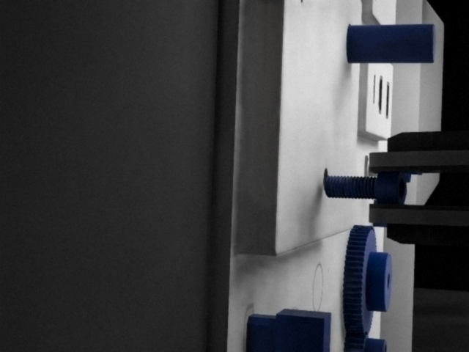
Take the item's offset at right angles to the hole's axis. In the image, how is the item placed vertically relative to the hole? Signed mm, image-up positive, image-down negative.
-2.5 mm
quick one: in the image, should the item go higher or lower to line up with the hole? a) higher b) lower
a
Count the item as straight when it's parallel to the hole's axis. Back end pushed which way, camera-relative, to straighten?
Away from the camera.
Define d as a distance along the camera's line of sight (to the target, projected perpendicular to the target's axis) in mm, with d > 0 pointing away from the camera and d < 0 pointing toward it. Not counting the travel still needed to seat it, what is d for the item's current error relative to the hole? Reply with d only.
-9.6
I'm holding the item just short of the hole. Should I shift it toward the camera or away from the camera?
I should shift it away from the camera.
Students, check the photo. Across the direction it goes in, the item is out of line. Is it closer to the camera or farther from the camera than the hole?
Closer
